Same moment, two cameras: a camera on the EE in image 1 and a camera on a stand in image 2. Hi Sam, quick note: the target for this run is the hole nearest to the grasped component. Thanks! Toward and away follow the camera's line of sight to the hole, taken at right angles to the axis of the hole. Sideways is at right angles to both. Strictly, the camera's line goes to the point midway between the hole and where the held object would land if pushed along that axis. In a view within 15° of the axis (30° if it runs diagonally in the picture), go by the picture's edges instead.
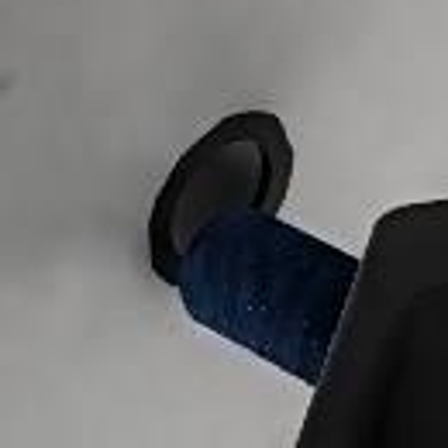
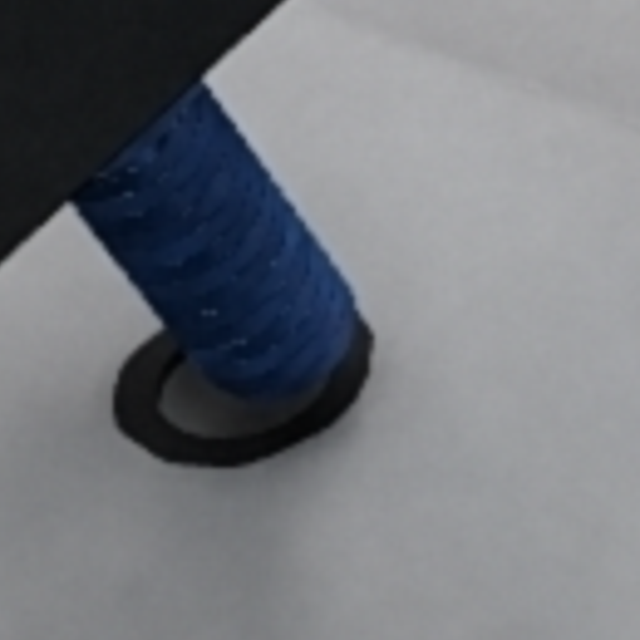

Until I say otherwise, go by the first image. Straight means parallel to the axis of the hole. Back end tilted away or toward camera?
toward
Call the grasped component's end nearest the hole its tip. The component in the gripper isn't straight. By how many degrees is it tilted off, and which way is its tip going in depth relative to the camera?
15.2°, tip away from the camera
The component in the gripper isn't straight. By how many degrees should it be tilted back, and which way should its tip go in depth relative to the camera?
15.2°, tip toward the camera
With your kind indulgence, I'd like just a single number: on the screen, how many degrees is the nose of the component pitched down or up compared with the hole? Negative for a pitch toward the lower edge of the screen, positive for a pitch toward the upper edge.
-6.2°
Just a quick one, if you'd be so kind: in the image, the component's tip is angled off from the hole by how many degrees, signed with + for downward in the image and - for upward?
+6.2°
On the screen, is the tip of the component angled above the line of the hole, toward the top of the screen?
No
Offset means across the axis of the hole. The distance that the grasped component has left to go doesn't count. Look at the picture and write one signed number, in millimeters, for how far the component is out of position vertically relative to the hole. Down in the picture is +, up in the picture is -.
+3 mm
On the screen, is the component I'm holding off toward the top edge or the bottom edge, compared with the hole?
bottom
